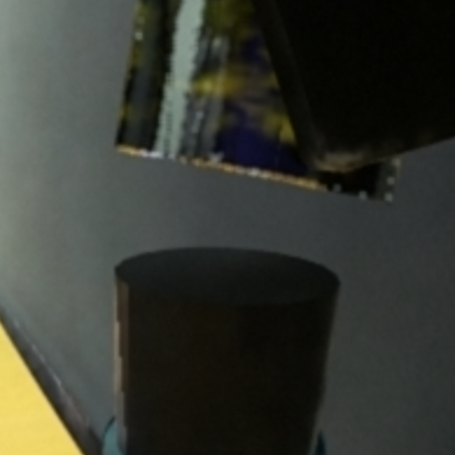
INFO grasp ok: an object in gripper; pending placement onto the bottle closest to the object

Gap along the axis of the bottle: 14.1 mm
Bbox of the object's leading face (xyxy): [114, 150, 391, 207]
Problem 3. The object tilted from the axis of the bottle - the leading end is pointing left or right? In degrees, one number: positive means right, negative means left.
-9
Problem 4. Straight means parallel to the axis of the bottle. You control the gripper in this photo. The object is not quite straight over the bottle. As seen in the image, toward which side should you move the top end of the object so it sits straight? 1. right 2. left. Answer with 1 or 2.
2
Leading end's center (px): (253, 175)
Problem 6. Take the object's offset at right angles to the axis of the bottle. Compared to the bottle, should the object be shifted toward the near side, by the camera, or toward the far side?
Toward the far side, 2.7 mm.
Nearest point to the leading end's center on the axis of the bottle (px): (230, 173)
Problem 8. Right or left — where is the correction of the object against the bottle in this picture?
Left
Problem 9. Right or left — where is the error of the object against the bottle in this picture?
Right
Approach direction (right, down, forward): [0.01, 0.96, 0.27]
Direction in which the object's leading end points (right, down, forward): [-0.15, 0.95, 0.27]
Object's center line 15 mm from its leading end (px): (271, 69)
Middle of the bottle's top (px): (227, 268)
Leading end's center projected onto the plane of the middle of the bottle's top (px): (249, 274)
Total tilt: 9°
